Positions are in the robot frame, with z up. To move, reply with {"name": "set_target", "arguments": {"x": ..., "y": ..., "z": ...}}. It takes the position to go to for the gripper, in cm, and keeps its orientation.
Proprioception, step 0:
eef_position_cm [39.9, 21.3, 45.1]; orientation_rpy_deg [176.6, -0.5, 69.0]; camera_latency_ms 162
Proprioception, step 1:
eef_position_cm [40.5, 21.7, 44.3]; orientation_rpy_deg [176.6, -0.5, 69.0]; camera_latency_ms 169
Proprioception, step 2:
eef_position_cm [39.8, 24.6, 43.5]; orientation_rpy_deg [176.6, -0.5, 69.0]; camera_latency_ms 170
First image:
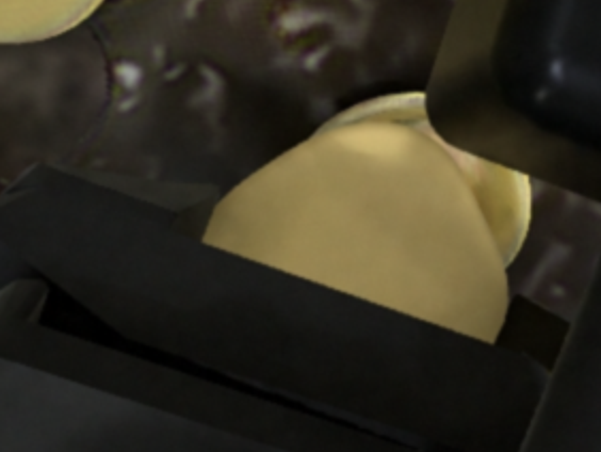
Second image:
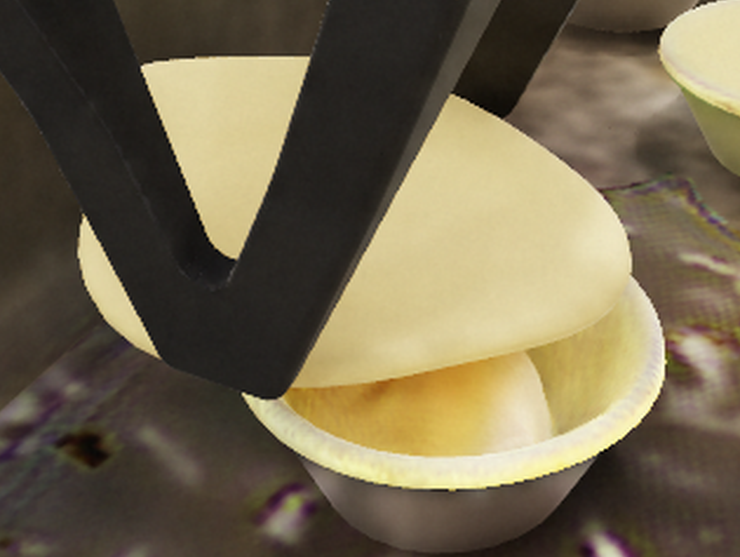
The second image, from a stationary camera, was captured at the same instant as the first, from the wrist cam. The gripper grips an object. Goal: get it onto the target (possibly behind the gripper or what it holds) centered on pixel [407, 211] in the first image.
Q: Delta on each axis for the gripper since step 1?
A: [-0.7, 2.9, -0.8]

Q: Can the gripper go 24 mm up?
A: {"name": "set_target", "arguments": {"x": 39.8, "y": 24.6, "z": 45.9}}
